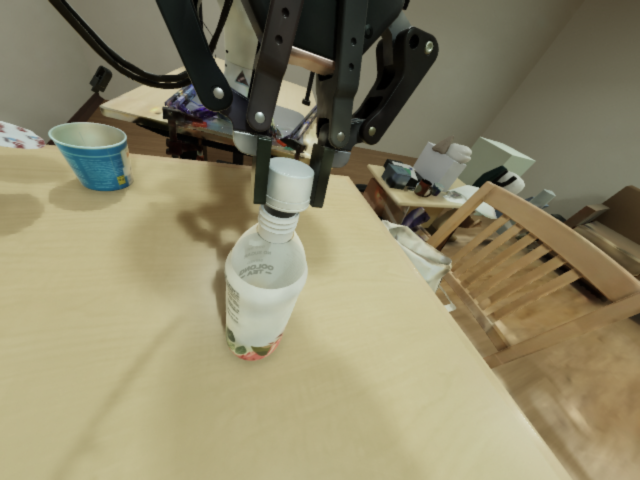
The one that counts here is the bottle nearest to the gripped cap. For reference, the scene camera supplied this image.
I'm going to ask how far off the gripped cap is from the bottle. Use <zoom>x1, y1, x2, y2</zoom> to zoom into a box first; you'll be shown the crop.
<zoom>230, 150, 330, 250</zoom>
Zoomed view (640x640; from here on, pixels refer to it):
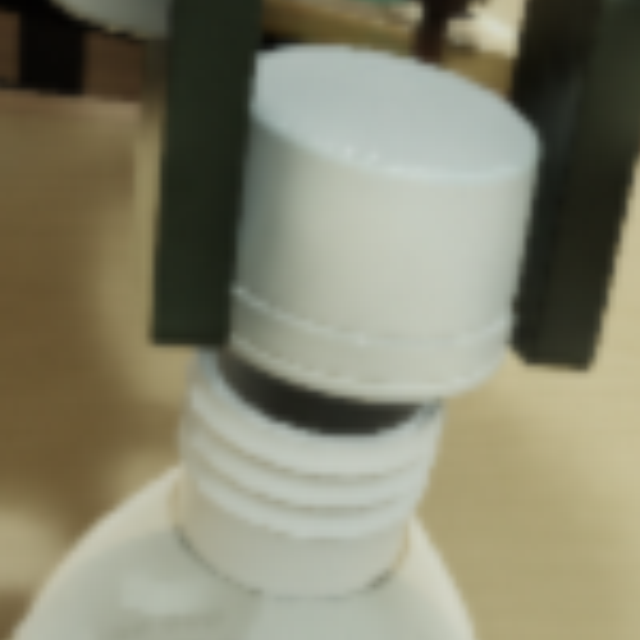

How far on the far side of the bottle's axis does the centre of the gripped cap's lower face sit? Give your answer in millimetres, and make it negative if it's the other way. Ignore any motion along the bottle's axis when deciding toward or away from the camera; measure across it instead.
+6.8

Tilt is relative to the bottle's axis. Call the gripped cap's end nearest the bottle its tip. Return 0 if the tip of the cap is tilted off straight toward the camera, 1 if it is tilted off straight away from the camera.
0

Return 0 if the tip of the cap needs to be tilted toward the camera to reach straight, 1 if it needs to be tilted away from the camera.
1

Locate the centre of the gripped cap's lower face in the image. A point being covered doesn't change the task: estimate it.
[353, 317]

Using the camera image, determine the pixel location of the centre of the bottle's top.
[323, 367]

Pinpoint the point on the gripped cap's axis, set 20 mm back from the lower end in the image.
[386, 136]

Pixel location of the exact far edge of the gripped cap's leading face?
[367, 250]

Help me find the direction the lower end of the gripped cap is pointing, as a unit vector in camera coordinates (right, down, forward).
[-0.26, 0.77, 0.59]

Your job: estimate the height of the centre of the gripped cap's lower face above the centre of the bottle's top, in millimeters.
2.1 mm

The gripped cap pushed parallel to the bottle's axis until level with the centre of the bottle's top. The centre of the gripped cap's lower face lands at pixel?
[349, 334]

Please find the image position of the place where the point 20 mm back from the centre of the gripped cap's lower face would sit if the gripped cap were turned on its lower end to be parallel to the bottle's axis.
[390, 146]

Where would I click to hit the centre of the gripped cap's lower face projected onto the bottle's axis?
[327, 350]
